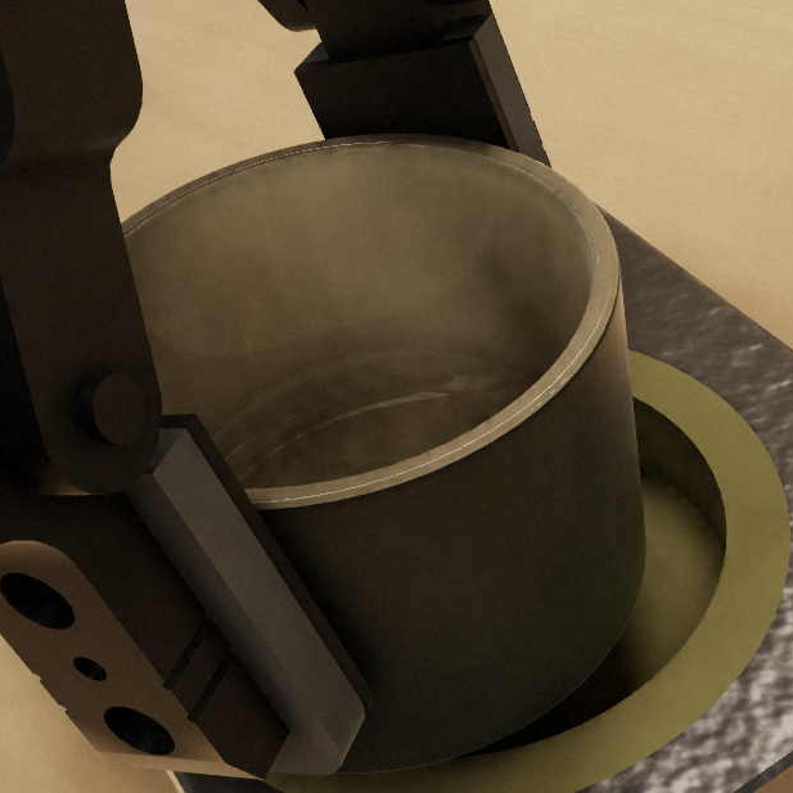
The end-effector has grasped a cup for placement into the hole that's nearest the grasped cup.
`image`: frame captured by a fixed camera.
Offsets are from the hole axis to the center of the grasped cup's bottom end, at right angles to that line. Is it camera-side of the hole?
Yes.
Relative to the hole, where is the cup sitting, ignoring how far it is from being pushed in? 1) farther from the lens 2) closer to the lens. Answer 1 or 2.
2
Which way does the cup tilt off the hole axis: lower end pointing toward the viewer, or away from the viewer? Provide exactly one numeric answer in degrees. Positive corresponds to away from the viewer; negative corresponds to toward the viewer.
-1
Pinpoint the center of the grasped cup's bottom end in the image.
[399, 567]
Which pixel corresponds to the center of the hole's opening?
[470, 541]
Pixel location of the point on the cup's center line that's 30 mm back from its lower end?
[341, 362]
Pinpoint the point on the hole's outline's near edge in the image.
[532, 743]
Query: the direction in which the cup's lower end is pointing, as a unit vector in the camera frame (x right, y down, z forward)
[0.12, 0.75, 0.65]
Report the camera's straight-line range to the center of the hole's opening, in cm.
17.8 cm
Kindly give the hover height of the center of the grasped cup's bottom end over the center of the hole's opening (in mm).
2.0 mm
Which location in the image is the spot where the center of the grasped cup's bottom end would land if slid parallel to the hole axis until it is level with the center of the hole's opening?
[403, 579]
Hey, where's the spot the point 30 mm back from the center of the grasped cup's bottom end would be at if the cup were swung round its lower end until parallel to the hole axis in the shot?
[338, 365]
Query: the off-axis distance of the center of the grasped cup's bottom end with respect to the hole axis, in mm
8.9 mm
